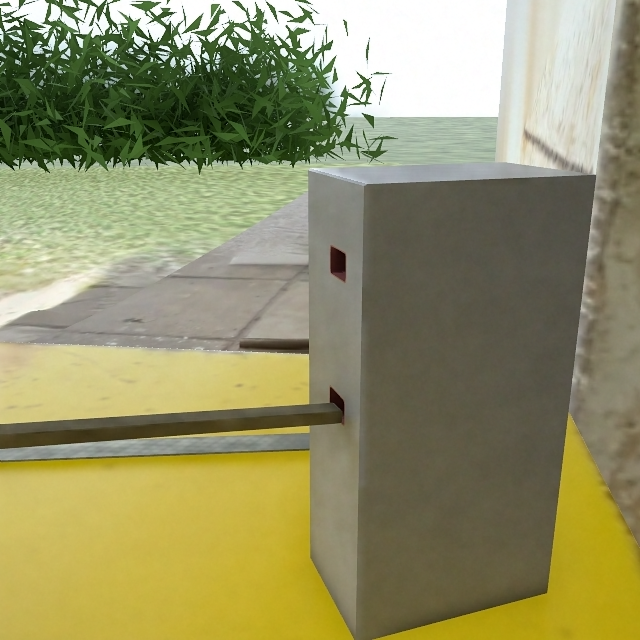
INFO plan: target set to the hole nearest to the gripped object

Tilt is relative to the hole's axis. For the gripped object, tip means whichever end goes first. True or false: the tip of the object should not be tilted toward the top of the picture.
False

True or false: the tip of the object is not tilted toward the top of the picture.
True

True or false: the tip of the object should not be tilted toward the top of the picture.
False

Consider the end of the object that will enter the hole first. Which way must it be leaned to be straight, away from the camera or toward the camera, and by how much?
Toward the camera, 2°

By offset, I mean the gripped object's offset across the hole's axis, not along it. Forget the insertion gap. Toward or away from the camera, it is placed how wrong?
Too much toward the camera

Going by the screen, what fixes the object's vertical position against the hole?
Bring it higher
